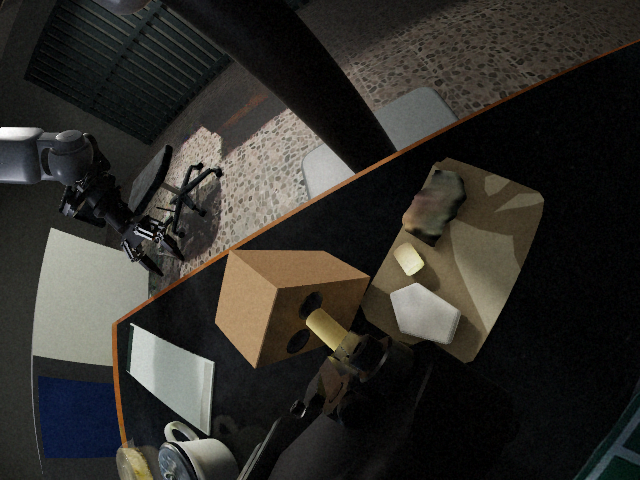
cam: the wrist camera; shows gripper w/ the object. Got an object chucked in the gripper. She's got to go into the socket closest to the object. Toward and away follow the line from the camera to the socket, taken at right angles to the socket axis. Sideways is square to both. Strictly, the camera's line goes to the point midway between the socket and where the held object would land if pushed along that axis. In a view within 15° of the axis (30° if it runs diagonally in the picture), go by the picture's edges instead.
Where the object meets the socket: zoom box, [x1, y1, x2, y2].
[260, 270, 360, 370]
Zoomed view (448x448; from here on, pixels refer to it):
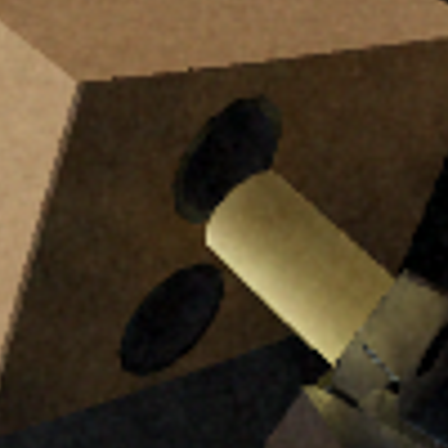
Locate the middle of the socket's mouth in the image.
(228, 160)
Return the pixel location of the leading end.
(244, 210)
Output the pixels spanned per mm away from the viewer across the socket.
3.8
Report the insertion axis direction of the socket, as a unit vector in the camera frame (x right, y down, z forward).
[-0.70, -0.37, 0.61]
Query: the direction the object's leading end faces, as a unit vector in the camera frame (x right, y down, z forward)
[-0.66, -0.48, 0.58]
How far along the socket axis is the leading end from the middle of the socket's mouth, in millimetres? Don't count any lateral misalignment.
4.6 mm
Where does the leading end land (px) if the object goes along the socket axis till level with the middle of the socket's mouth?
(221, 193)
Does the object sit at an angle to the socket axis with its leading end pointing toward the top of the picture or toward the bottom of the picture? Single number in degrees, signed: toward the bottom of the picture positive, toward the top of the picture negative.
-6
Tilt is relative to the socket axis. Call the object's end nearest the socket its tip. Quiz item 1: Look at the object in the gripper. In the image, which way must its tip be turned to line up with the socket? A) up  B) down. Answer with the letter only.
B
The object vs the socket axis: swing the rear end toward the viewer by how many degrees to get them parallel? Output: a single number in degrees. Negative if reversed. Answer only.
4
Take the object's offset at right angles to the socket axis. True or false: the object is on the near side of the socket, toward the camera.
False
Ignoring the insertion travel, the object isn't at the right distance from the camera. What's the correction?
Bring it closer to the camera.
